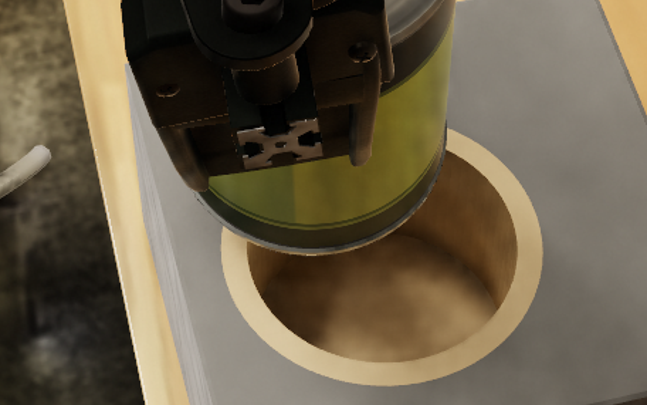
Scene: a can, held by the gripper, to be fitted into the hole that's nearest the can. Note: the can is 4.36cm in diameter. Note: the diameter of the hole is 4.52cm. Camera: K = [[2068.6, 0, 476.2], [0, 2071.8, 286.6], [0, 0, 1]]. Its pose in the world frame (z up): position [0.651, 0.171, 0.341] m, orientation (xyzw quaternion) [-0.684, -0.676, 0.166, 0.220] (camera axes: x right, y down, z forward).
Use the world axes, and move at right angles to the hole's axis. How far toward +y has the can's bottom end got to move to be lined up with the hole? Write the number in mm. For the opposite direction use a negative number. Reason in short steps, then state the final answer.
Move to the right ≈ 12.1 mm, along [0.02, 1.00, 0.00]
Move further from the camera ≈ -10.0 mm, along [-1.00, 0.02, 0.00]
y: 12.1 × 1.0 + -10.0 × 0.02 = 11.9 mm
So: 11.9
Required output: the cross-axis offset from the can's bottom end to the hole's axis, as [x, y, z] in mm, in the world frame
[10.3, 11.8, 0.0]
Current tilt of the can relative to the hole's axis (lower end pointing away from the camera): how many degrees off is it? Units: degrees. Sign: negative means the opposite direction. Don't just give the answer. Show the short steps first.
Lower end at (312, 136)
10 mm back along its center line: (311, 106)
If it were straight, that would be at (312, 99)
The difference has a component of 6.5 px nearer to the camera
At about 5.09 px/mm, that's 6.5 / 5.09 = 1.3 mm
Its top leans asin(1.3 / 10) = 7° that way, so its lower end points further from the camera
So: 7
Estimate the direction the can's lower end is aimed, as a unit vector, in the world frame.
[-0.13, 0.02, -0.99]
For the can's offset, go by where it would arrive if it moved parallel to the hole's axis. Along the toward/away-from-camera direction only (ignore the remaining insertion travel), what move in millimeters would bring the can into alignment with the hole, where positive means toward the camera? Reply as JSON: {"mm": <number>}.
{"mm": 10.0}
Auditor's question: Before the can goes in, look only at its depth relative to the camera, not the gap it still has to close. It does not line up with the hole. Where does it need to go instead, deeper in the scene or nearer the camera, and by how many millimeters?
Nearer the camera, 10.0 mm
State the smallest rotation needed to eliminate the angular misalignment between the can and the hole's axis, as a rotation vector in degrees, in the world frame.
[-1, -7, 0]
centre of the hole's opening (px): (382, 244)
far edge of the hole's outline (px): (384, 134)
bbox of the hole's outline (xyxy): [246, 134, 517, 362]
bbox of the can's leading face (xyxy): [178, 22, 445, 257]
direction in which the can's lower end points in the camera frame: [-0.06, 0.41, 0.91]
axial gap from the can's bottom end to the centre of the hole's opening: 16.3 mm
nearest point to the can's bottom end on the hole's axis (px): (385, 189)
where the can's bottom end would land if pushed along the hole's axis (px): (312, 193)
